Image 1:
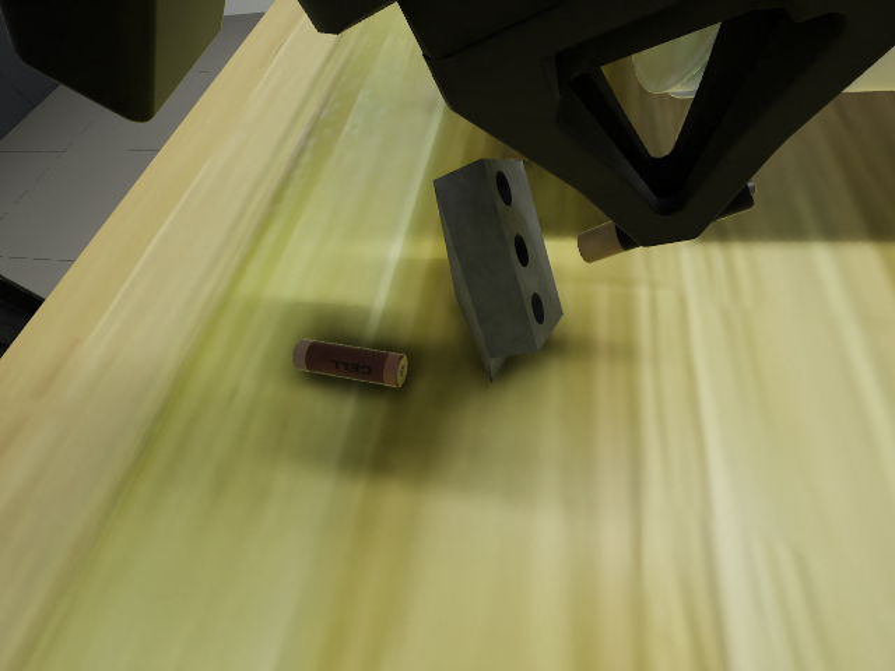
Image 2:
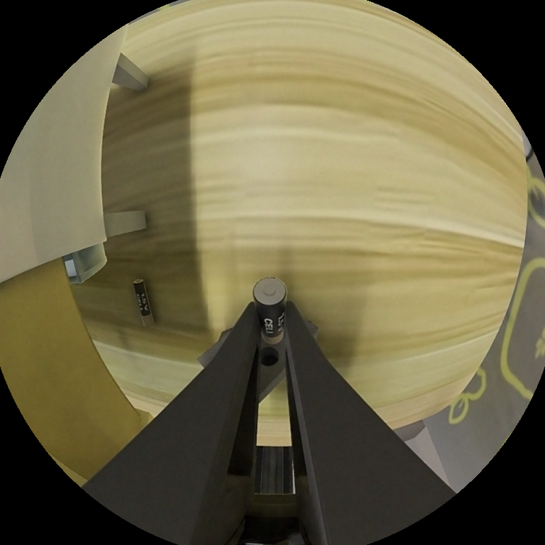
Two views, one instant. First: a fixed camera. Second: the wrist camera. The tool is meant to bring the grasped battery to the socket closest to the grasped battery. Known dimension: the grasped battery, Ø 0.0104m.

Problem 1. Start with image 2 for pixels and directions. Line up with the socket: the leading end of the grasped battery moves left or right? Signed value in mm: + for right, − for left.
-4.0

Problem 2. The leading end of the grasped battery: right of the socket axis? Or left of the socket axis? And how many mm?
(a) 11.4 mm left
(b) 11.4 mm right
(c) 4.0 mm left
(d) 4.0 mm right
d

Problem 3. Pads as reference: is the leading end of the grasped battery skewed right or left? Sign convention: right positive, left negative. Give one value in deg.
-1

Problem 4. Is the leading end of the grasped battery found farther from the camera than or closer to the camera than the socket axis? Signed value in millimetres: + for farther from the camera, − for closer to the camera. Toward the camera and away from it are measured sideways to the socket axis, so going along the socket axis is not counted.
3.1

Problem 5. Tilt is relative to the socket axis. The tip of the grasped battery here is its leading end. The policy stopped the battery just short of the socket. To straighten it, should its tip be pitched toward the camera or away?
Its tip should be pitched toward the camera.
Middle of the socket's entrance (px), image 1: [521, 250]
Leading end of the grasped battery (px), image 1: [583, 248]
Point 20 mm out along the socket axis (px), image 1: [579, 233]
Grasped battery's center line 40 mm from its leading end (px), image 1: [732, 194]
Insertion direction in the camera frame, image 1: [-0.83, 0.16, 0.53]
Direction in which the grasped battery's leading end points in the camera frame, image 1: [-0.72, 0.20, 0.67]
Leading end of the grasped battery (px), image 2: [272, 334]
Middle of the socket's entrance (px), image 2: [268, 356]
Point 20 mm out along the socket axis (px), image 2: [265, 341]
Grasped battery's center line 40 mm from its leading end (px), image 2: [269, 296]
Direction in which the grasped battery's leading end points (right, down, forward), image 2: [0.02, 0.58, 0.82]
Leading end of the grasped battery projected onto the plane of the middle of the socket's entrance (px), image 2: [274, 350]
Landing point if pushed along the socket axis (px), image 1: [525, 264]
